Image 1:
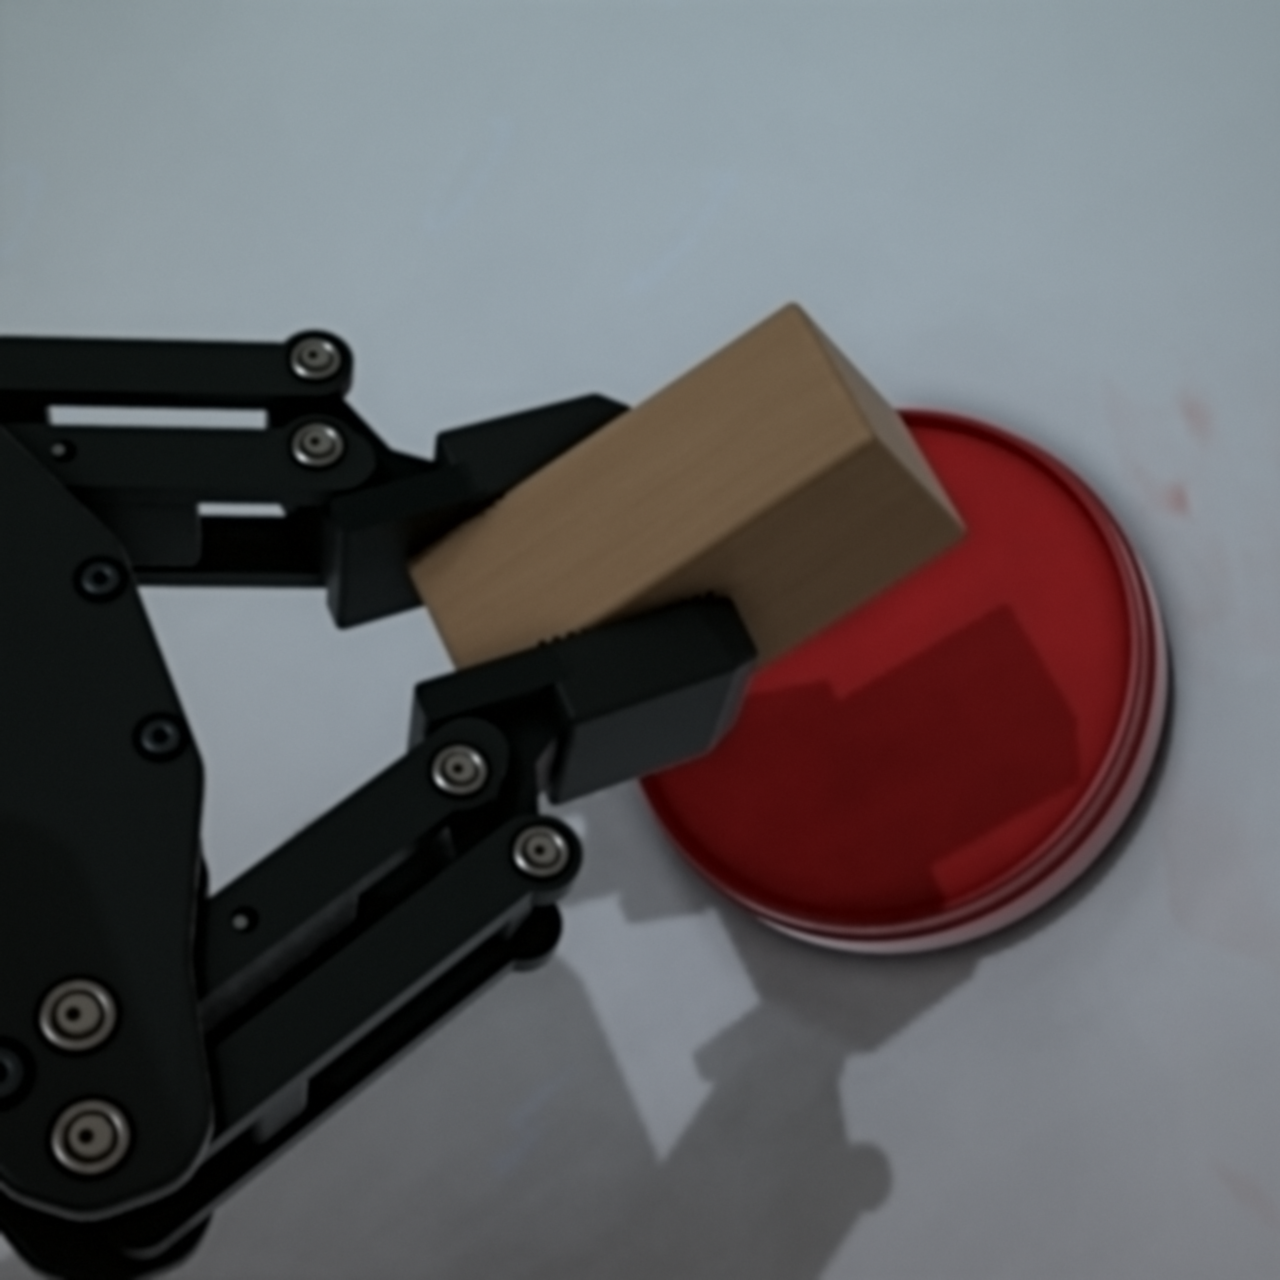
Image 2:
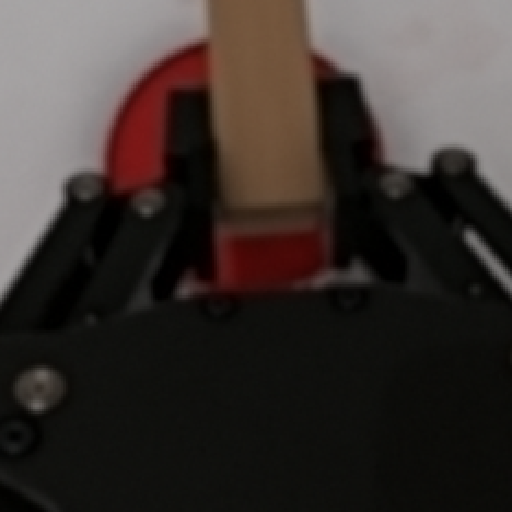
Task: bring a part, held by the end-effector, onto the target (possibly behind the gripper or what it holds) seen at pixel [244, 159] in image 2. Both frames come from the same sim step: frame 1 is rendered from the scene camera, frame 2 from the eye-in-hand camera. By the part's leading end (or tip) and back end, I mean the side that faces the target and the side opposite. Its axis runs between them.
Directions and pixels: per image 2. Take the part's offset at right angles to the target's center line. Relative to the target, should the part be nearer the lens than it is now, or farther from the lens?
Farther
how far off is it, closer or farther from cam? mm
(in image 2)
closer, 2.9 mm
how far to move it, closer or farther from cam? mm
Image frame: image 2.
farther, 2.9 mm
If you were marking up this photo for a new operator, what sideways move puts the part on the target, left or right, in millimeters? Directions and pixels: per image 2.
Left, 3.3 mm
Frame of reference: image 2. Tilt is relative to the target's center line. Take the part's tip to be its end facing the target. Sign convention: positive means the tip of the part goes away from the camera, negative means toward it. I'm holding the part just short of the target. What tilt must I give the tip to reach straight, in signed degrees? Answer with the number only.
-3
